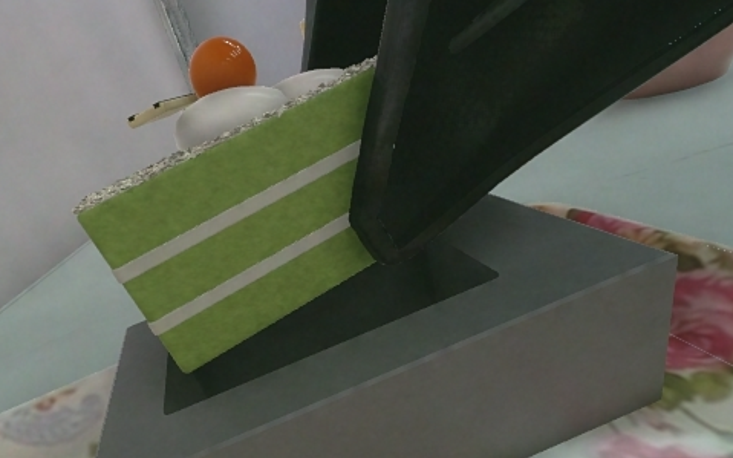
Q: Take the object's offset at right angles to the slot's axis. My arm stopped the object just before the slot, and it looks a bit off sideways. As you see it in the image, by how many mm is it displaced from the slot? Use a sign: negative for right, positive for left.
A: -1.3 mm
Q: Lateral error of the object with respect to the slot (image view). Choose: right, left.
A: Right
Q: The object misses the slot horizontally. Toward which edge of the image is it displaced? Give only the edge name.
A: right
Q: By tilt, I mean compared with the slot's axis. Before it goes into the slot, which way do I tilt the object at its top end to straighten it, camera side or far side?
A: Camera side
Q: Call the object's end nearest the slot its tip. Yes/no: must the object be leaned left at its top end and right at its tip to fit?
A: no
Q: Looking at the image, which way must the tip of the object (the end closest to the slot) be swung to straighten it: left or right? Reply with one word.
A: left
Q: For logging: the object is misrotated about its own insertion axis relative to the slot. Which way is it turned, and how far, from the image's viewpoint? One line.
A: counterclockwise 10 degrees
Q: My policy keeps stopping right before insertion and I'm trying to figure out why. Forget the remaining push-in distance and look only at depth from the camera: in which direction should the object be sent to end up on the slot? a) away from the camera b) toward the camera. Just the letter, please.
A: b
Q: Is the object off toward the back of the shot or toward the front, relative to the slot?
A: Toward the back
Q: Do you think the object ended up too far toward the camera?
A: No
